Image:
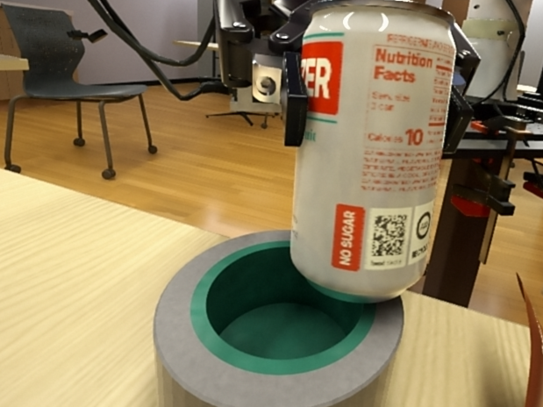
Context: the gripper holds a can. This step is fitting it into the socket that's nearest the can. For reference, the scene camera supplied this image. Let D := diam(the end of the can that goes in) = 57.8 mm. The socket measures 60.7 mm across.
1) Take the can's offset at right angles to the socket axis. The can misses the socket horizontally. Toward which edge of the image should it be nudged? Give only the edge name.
left

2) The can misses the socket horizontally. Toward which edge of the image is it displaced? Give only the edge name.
right

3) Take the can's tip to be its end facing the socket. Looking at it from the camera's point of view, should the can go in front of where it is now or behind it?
front

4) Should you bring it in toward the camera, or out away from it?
In toward the camera

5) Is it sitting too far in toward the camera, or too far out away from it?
Too far out away from it

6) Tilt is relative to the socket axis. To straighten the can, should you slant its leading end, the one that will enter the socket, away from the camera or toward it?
away

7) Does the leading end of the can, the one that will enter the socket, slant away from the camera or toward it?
toward

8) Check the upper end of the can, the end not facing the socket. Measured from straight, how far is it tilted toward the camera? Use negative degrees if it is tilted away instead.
-7.4°

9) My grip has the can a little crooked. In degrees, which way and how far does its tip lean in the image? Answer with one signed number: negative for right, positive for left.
-2.6°
